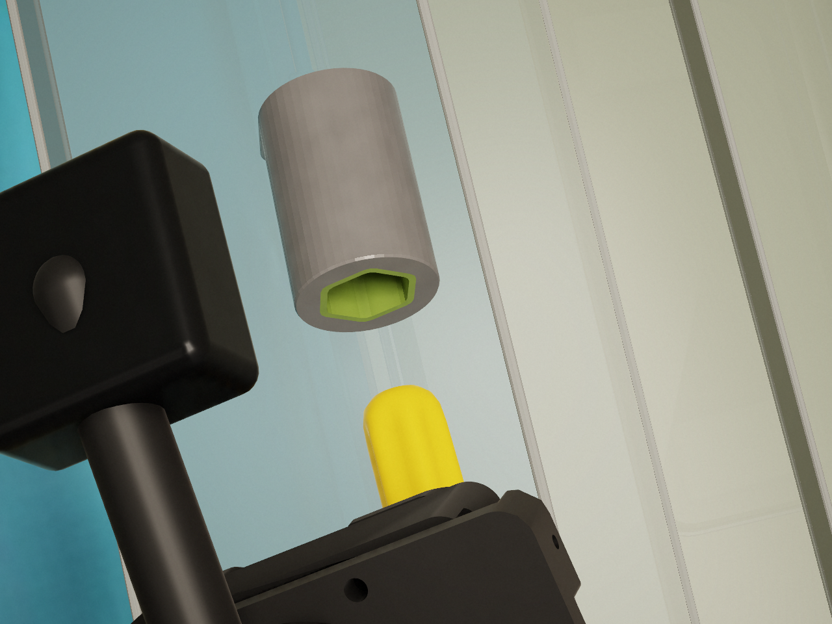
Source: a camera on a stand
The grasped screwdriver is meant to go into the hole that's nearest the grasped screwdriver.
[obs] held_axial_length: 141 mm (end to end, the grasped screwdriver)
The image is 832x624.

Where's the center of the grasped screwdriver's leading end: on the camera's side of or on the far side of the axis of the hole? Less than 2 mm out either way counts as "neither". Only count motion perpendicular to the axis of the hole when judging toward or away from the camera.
neither

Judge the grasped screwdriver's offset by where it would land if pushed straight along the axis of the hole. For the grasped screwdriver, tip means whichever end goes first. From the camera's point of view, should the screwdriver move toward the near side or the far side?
Toward the far side.

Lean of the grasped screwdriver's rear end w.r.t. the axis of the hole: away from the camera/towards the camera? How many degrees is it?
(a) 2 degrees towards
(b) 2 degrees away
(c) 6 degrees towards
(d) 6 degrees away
d
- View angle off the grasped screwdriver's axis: 70 degrees

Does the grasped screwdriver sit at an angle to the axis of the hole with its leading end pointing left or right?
Left

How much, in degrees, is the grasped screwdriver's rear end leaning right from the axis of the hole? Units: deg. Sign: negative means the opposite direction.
3
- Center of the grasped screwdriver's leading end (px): (395, 392)
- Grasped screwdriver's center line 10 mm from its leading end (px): (407, 435)
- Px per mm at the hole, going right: 4.6
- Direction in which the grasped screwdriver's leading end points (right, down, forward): [-0.25, -0.89, 0.38]

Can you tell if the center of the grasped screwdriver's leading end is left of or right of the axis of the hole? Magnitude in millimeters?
1.4 mm right
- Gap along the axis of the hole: 25.0 mm
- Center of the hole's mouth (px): (367, 295)
